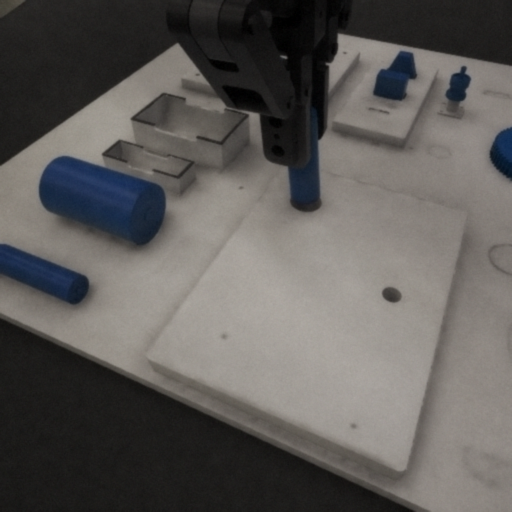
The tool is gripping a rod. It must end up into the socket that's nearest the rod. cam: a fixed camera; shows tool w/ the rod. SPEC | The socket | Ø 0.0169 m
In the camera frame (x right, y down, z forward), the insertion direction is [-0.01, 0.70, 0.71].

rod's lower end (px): [305, 195]
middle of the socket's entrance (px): [306, 201]
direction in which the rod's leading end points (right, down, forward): [0.12, 0.64, 0.76]
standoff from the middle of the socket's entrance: 3.9 mm
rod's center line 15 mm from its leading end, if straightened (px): [307, 172]
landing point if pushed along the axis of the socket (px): [304, 201]
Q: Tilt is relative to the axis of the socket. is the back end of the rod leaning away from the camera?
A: no
